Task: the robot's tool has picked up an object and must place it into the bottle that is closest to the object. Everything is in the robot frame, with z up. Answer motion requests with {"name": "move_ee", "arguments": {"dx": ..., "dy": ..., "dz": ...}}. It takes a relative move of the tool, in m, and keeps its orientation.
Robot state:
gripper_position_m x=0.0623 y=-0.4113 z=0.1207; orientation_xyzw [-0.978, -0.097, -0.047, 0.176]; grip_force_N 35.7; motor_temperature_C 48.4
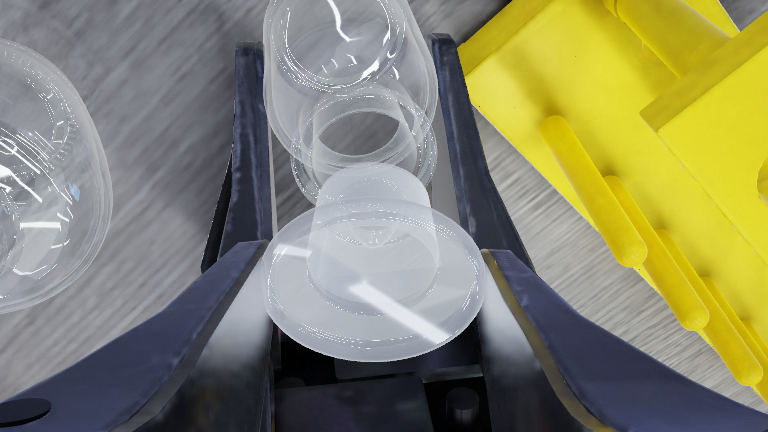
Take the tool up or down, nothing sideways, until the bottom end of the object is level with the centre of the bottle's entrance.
{"name": "move_ee", "arguments": {"dx": 0.0000, "dy": 0.0000, "dz": -0.0296}}
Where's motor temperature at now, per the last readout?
48.4 C
